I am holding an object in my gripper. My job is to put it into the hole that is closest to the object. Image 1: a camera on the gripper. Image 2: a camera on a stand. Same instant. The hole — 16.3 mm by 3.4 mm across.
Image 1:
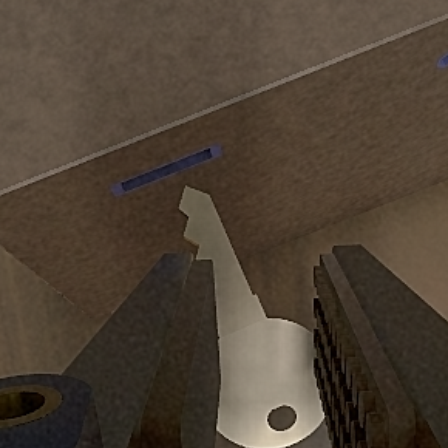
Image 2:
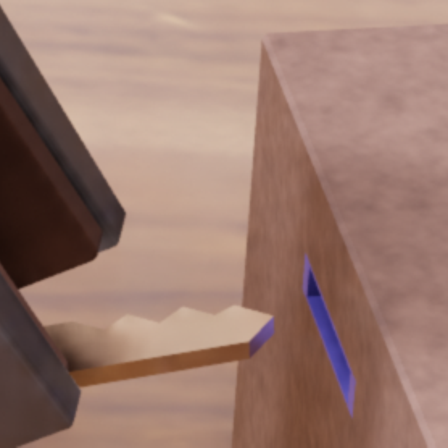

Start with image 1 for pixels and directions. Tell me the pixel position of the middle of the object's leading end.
(187, 187)
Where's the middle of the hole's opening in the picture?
(166, 170)
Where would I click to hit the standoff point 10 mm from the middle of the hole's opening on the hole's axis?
(186, 222)
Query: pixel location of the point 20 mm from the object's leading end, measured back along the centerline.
(232, 298)
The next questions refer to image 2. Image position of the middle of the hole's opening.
(328, 333)
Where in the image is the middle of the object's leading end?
(274, 325)
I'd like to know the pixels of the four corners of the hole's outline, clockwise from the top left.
(309, 266), (350, 372), (347, 403), (306, 296)
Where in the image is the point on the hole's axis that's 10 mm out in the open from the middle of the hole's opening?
(219, 340)
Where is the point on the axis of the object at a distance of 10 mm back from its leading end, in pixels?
(164, 342)
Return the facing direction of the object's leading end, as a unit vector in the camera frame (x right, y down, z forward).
[0.98, -0.13, 0.12]
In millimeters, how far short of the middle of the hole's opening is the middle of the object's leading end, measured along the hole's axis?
5.6 mm
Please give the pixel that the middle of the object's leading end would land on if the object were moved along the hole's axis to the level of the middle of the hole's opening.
(336, 321)
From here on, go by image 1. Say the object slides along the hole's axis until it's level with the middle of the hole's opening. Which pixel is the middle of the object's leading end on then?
(175, 157)
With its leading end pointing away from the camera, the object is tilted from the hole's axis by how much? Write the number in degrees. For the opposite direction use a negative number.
-5.6
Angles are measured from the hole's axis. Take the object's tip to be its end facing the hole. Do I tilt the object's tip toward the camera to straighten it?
No.
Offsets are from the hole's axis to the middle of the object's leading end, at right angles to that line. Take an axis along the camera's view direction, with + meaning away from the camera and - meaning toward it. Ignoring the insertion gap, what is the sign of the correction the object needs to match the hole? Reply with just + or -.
+
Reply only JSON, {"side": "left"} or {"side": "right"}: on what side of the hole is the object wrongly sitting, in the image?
{"side": "right"}
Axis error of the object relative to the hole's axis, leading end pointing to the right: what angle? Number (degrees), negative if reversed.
-0.7
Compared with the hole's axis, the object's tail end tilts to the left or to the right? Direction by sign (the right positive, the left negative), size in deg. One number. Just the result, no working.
0.7
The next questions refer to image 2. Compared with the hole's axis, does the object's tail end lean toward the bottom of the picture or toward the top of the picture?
down
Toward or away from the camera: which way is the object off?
Toward the camera
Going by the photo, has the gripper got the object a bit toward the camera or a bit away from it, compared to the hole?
A bit toward the camera, 3.4 mm.
